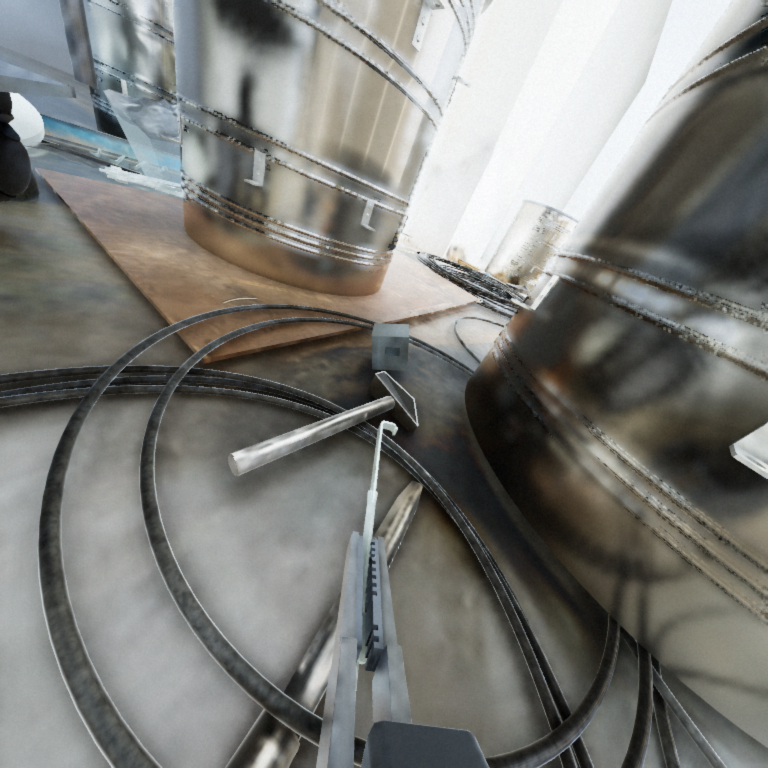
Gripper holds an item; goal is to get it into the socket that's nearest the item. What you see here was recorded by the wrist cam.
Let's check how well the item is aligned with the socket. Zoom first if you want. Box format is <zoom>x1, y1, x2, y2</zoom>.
<zoom>310, 300, 530, 520</zoom>
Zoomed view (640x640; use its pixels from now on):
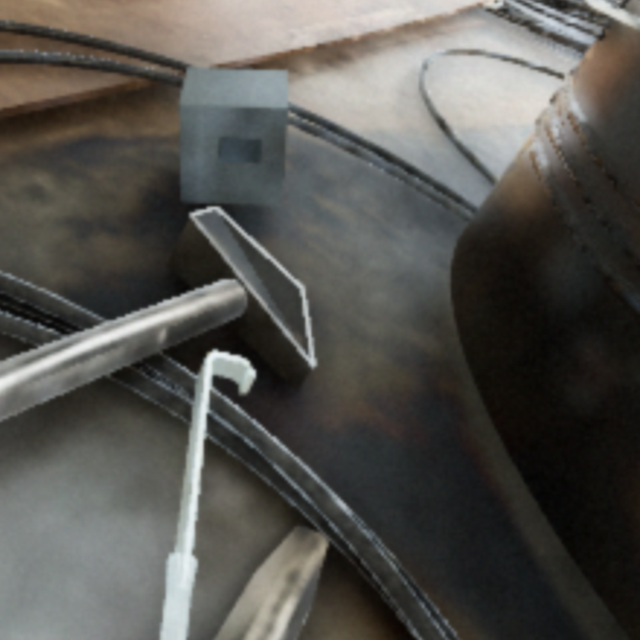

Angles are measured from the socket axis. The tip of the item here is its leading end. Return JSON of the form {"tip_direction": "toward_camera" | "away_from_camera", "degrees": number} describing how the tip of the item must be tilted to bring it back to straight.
{"tip_direction": "away_from_camera", "degrees": 4}

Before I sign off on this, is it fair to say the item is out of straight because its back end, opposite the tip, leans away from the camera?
Yes

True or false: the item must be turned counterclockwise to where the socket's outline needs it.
True

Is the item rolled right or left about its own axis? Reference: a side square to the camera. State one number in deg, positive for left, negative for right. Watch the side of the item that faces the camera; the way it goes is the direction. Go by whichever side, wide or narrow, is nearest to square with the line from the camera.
-15
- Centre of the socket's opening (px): (239, 150)
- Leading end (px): (227, 362)
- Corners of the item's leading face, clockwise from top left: (211, 347), (251, 359), (241, 377), (202, 366)
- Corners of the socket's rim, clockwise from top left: (217, 137), (261, 139), (260, 163), (217, 161)
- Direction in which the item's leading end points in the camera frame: [0.08, -0.62, 0.78]
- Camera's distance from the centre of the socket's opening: 34.1 cm

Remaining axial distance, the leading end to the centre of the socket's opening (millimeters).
Hard to tell from this far: about 115 to 150 mm. A closer look would help.
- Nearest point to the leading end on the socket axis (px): (224, 367)
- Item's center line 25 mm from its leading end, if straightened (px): (222, 428)
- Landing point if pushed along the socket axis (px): (240, 147)
